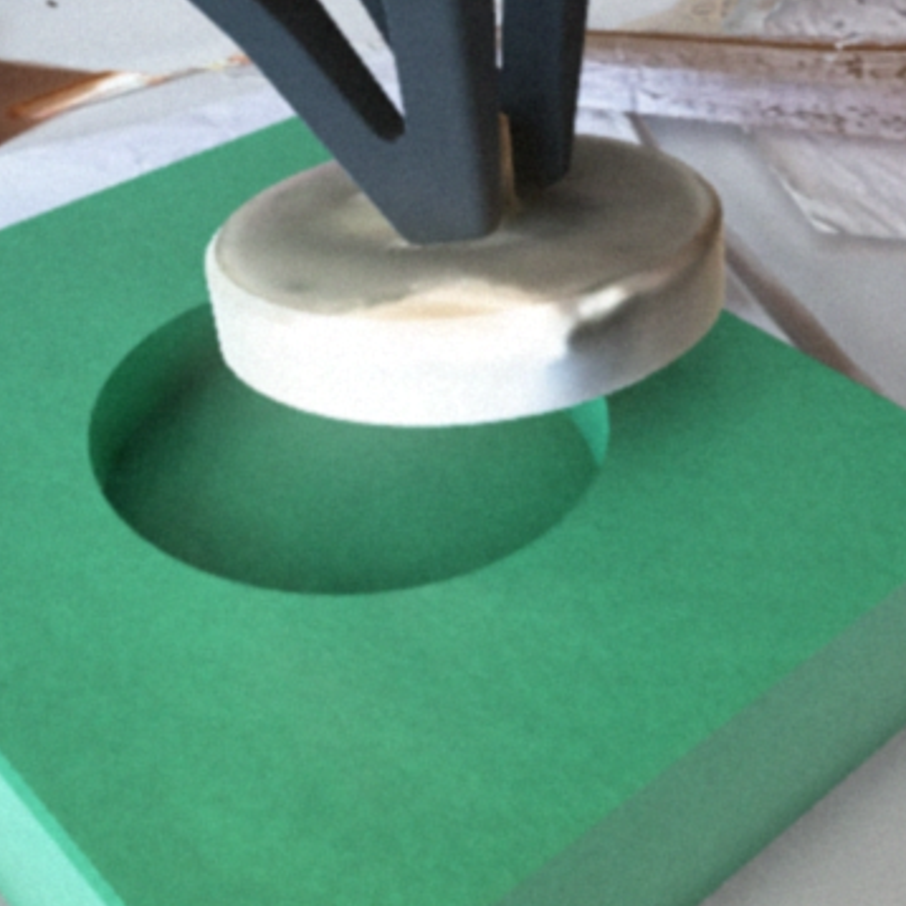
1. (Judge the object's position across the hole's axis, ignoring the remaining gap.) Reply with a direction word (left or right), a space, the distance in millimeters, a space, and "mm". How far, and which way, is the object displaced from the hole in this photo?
right 17 mm
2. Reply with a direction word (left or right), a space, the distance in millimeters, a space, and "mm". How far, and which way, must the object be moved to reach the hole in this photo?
left 17 mm
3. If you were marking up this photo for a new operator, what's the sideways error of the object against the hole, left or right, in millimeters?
Right, 17 mm
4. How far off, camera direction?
10 mm too far from the camera.
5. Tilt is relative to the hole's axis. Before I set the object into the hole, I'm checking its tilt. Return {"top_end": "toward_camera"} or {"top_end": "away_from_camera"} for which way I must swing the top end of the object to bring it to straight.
{"top_end": "toward_camera"}
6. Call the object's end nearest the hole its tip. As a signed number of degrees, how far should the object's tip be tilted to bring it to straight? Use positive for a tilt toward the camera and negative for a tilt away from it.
-10°
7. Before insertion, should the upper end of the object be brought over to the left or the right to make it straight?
right
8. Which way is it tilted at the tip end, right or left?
right
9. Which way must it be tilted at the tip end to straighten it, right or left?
left
